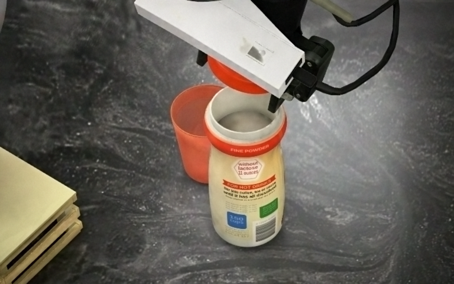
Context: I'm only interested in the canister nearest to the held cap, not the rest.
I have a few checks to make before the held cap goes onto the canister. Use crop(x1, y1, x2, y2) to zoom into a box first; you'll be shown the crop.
crop(180, 10, 330, 160)
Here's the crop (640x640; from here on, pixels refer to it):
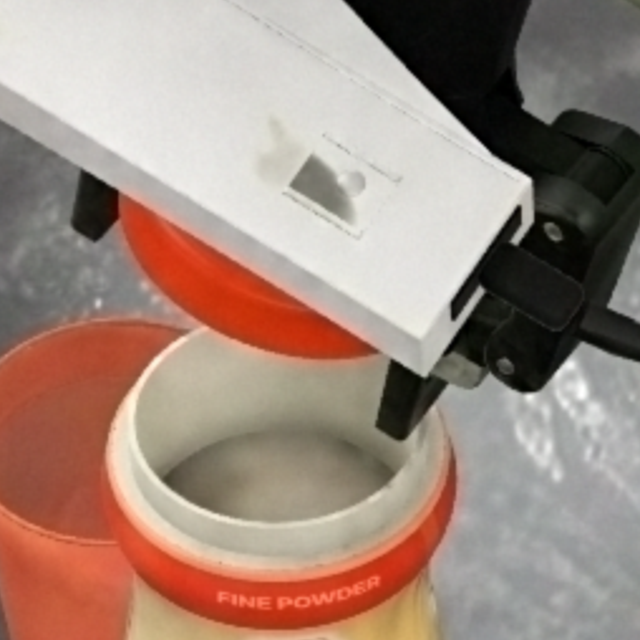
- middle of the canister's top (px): [277, 416]
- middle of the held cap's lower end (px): [288, 232]
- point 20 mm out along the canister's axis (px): [274, 350]
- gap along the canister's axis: 32 mm
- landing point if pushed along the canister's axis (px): [291, 338]

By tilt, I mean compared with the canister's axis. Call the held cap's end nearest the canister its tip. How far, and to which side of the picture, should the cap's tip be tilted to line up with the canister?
16° to the right

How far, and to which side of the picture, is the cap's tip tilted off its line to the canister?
16° to the left

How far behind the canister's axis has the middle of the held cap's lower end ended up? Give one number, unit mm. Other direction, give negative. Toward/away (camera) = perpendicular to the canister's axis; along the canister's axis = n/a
+23

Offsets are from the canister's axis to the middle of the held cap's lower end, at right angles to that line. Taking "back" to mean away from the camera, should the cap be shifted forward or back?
forward
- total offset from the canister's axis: 23 mm
